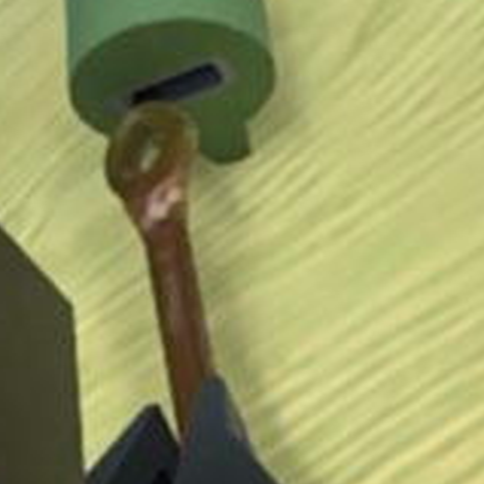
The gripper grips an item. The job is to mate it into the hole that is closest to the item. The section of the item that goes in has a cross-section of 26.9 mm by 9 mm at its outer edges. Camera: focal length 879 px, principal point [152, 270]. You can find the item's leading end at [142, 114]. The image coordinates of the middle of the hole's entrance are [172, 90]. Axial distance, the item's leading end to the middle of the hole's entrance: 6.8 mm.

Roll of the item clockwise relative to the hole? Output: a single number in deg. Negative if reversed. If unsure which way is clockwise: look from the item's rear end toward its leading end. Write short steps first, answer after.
Across its leading end, its midline runs from [126, 126] to [159, 102]
Matched to the hole, that would run from [123, 124] to [162, 104]
So it's rolled about 15° anticlockwise
So: -15

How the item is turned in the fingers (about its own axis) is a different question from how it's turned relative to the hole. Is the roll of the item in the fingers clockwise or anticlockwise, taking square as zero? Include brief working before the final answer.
Across its leading end, its midline runs from [126, 126] to [159, 102]
Square in the fingers, that would run from [121, 122] to [164, 106]
So it's rolled about 23° anticlockwise
So: Anticlockwise

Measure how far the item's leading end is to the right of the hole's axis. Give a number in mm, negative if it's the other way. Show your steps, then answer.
Leading end at [142, 114], hole at [172, 90]
Gap along the axis ≈ 6.8 mm
Pushed straight in, it lands at [141, 94]
Its miss has a component of 31.6 px to the left
Scale that way ≈ 3.71 px/mm
Offset = 31.6 / 3.71 = 8.5 mm
So: -8.5

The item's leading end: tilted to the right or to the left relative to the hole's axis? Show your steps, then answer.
Leading end at [142, 114]
50 mm back along its center line: [173, 276]
If it were straight, that would be at [156, 283]
The difference has a component of 17.2 px to the right
At about 4.16 px/mm, that's 17.2 / 4.16 = 4.1 mm
Its rear end leans asin(4.1 / 50) = 5° that way, so its leading end points to the left
So: Left

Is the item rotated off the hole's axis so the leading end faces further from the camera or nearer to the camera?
Further

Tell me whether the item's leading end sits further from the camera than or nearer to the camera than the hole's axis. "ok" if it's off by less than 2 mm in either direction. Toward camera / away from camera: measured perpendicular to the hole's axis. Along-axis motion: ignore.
ok

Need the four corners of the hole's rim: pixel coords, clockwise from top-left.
[118, 98], [211, 61], [227, 81], [136, 117]

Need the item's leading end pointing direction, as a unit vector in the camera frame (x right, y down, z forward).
[-0.15, -0.86, 0.49]

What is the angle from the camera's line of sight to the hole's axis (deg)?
53°

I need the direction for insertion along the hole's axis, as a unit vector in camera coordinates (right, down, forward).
[-0.07, -0.90, 0.44]

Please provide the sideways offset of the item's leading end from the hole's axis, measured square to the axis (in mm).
8.5 mm
